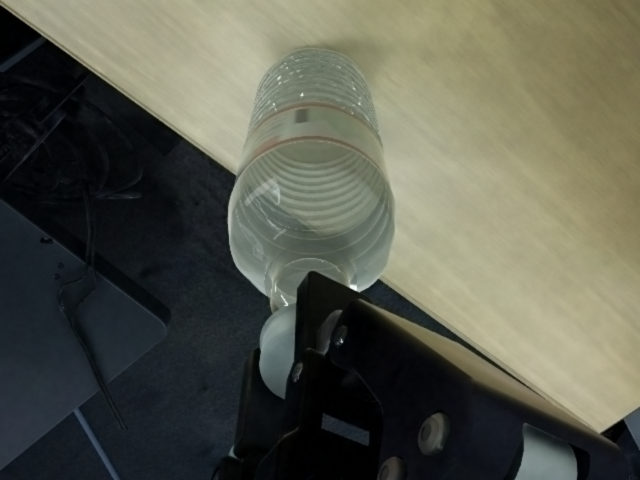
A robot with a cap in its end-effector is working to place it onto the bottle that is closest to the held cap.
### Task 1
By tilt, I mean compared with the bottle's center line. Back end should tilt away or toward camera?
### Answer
away

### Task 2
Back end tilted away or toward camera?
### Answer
toward

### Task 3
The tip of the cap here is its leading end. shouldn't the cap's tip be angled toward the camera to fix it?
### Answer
yes

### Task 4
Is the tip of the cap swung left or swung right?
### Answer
It's swung right.
